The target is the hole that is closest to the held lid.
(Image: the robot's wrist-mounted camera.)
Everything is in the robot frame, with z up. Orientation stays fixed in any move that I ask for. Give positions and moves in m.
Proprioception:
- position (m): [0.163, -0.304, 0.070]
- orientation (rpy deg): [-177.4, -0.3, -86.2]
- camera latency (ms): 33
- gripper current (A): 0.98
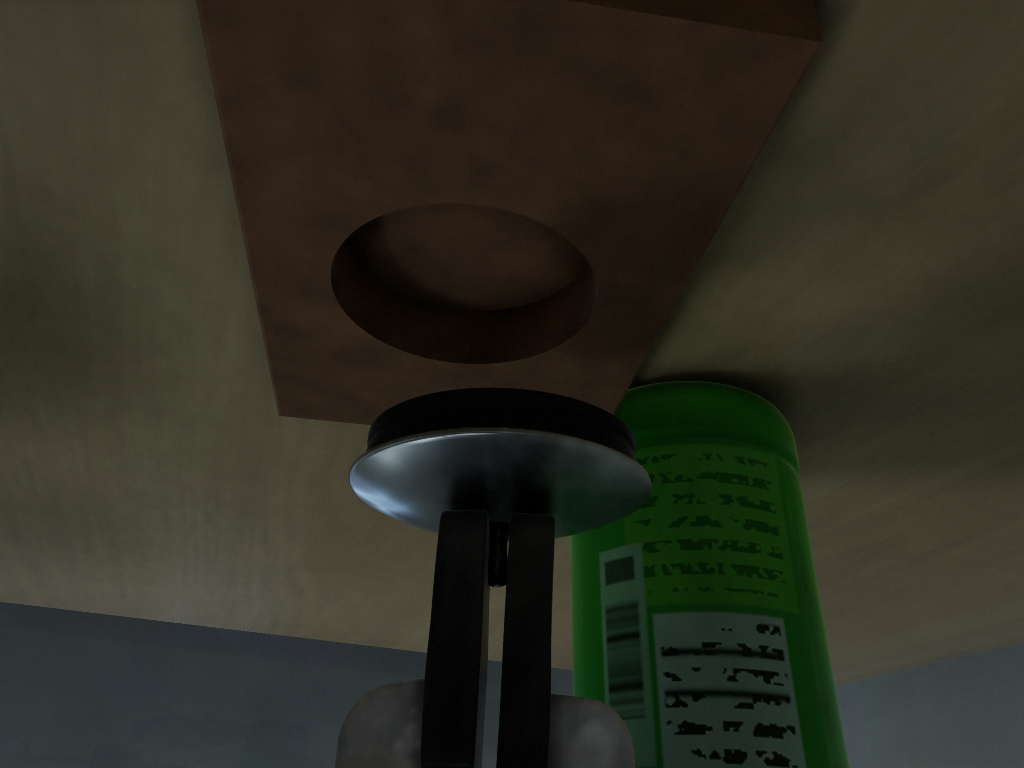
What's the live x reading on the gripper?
0.163 m
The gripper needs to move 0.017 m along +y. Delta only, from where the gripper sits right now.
[0.000, 0.017, 0.000]
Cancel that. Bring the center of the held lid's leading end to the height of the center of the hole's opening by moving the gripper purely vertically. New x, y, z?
[0.163, -0.304, 0.036]
